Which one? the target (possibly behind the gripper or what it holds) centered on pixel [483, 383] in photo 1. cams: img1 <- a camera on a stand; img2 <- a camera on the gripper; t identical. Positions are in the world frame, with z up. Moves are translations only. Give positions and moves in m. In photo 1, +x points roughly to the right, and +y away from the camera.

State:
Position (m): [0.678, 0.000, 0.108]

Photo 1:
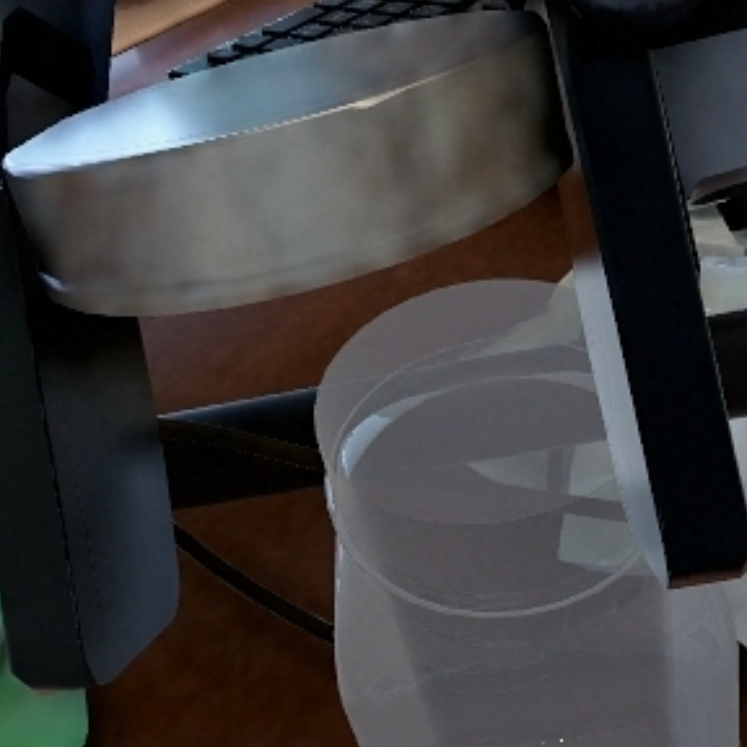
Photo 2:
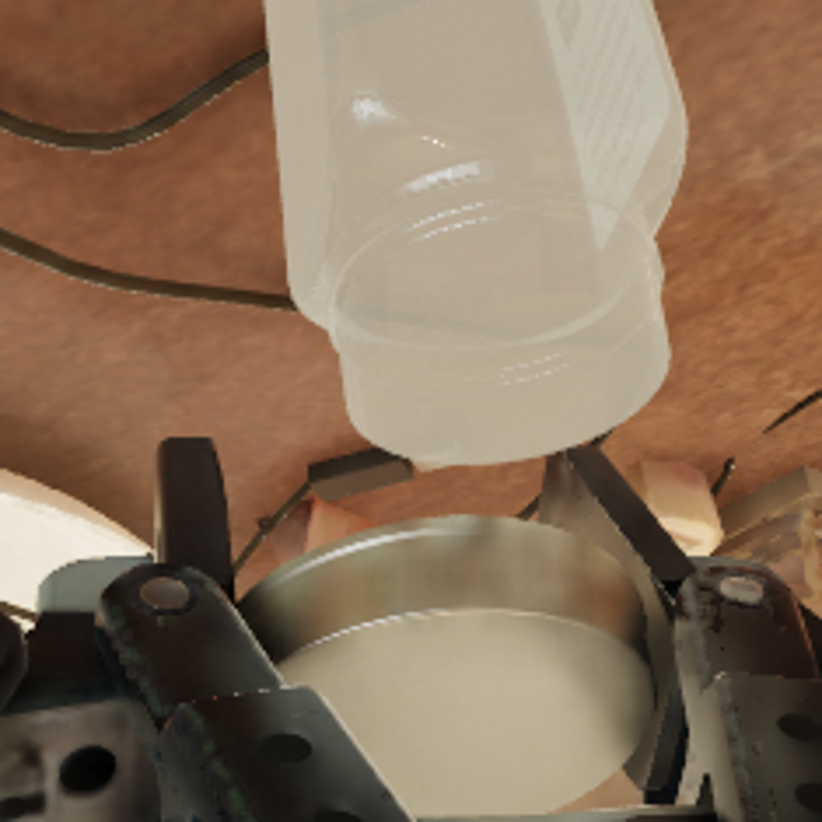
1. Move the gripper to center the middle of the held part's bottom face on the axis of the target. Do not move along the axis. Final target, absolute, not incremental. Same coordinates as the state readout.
[0.690, 0.004, 0.108]
